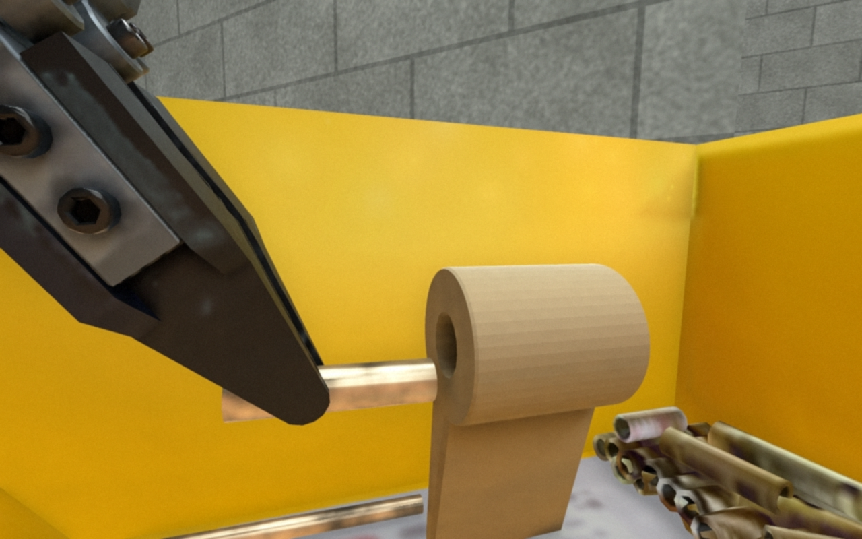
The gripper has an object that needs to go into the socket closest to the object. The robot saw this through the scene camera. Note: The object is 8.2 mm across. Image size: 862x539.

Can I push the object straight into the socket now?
No. Shift the object 6.5 mm toward the top of the picture and 2.4 mm nearer to the camera. Then guide it straight in.
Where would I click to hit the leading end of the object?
(430, 379)
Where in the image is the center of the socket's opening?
(445, 344)
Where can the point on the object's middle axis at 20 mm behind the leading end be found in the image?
(327, 388)
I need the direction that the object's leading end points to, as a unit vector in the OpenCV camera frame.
[0.95, 0.00, 0.30]
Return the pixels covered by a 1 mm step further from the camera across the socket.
1.6
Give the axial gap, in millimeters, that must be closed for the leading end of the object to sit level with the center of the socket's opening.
3.0 mm
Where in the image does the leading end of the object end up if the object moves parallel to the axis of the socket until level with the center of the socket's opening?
(444, 377)
